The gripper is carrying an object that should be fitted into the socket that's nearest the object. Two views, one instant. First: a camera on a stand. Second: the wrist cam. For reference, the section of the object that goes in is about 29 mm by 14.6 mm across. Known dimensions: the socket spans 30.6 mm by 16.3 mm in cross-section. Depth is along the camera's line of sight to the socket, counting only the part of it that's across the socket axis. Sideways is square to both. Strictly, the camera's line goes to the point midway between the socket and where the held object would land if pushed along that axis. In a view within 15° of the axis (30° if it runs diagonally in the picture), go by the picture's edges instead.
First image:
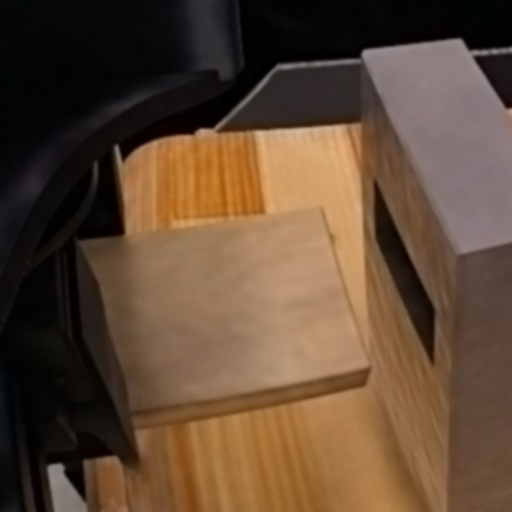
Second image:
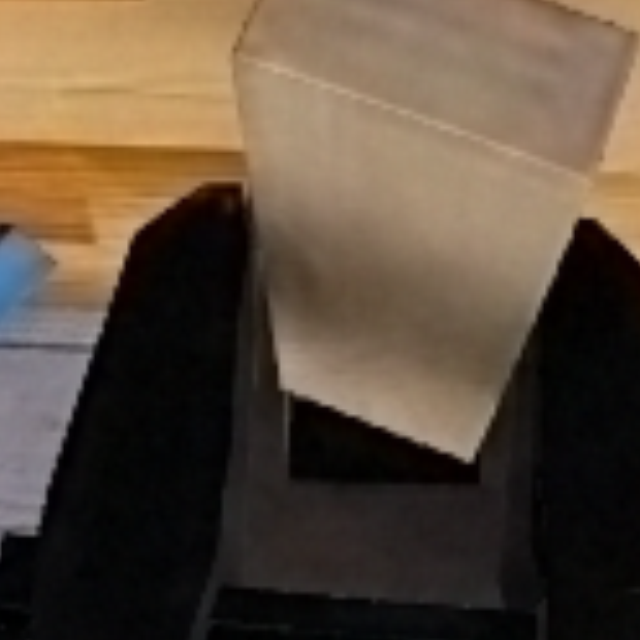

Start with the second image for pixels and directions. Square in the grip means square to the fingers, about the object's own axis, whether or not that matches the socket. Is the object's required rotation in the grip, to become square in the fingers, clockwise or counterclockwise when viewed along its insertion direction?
Counterclockwise

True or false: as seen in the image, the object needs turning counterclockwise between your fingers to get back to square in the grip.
True

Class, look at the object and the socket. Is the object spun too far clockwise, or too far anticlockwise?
clockwise

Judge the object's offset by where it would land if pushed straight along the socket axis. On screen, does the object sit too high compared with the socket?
Yes

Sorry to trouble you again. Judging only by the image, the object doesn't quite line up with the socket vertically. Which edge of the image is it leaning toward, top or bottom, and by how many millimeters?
Top, 5 mm

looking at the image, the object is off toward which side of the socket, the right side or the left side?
the right side

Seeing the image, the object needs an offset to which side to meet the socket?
The left
